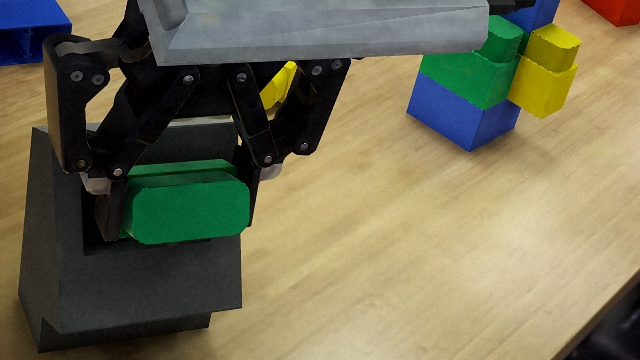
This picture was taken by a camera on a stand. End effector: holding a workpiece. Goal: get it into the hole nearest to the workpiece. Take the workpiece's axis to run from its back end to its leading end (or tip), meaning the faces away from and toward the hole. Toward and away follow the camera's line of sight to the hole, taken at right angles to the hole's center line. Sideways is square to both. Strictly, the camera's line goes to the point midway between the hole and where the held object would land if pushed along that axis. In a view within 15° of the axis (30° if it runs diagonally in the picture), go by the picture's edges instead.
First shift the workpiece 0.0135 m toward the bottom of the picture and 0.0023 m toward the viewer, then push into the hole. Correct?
Not yet. Swing the workpiece's back end 4° toward the top of the picture, pivoting on its leading end. Then make that move, and guide it straight in.
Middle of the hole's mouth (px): [147, 214]
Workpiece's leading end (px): [165, 193]
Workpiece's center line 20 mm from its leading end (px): [178, 202]
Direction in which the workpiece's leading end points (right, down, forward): [-0.44, -0.22, 0.87]
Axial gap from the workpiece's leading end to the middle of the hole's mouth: 0.0041 m
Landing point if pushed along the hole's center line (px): [162, 192]
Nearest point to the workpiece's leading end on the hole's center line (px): [150, 215]
